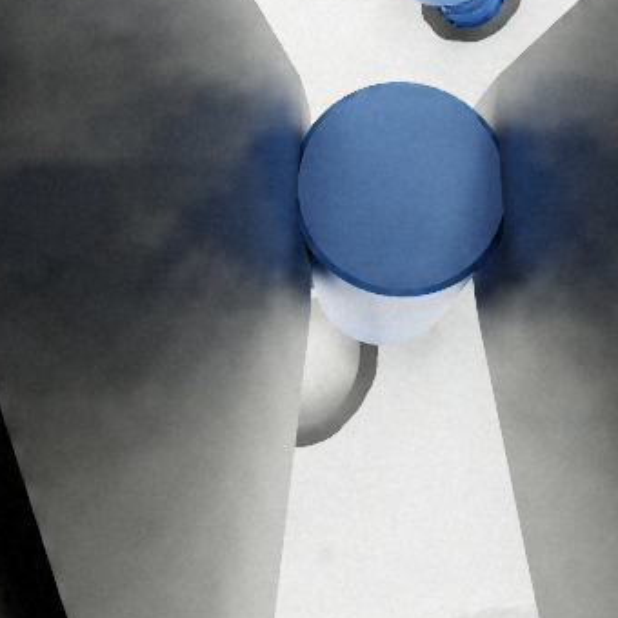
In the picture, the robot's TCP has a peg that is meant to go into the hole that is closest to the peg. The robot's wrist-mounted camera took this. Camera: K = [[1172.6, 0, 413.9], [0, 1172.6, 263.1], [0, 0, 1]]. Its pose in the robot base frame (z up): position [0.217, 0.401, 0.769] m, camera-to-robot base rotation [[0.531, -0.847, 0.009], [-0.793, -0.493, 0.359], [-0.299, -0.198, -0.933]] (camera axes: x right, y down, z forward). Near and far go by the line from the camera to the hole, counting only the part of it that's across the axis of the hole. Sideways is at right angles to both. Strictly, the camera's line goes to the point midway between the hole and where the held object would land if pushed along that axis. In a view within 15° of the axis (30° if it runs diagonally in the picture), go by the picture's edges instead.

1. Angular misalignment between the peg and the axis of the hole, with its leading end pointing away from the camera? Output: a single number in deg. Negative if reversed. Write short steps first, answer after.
Leading end at [384, 276]
30 mm back along its center line: [393, 233]
If it were straight, that would be at [277, 213]
The difference has a component of 105.1 px towards the camera
At about 10.1 px/mm, that's 105.1 / 10.1 = 10.4 mm
Its back end leans asin(10.4 / 30) = 20° that way, so its leading end points away from the camera
Answer: 20
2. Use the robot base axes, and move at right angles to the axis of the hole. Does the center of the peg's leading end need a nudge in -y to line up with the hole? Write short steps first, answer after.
Move down in the image ≈ 12.8 mm, along [-0.99, -0.16, 0.00]
Move away from the camera ≈ 9.0 mm, along [-0.16, 0.99, 0.00]
y: 12.8 × -0.16 + 9.0 × 0.99 = 6.9 mm
Answer: no
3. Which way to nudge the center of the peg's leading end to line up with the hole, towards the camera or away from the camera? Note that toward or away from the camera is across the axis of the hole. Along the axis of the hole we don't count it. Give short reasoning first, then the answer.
Leading end at [384, 276], hole at [293, 355]
Gap along the axis ≈ 5.6 mm
Pushed straight in, it lands at [399, 284]
Its miss has a component of 68.9 px towards the camera
Scale that way ≈ 7.7 px/mm
Offset = 68.9 / 7.7 = 8.9 mm
Answer: away
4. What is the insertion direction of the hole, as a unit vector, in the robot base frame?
[0.00, 0.00, -1.00]
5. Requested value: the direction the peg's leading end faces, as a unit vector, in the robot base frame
[-0.14, 0.33, -0.93]
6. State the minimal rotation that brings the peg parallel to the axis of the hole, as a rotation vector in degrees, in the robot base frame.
[-19, -8, 0]
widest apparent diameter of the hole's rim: 143 px
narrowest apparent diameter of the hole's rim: 129 px
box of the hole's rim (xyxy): [229, 286, 359, 427]
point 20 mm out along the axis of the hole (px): [217, 332]
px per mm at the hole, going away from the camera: 7.5
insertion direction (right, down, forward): [0.30, 0.20, 0.93]
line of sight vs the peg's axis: 8°
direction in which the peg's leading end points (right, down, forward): [-0.05, 0.14, 0.99]
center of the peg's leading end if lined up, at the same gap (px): [274, 349]
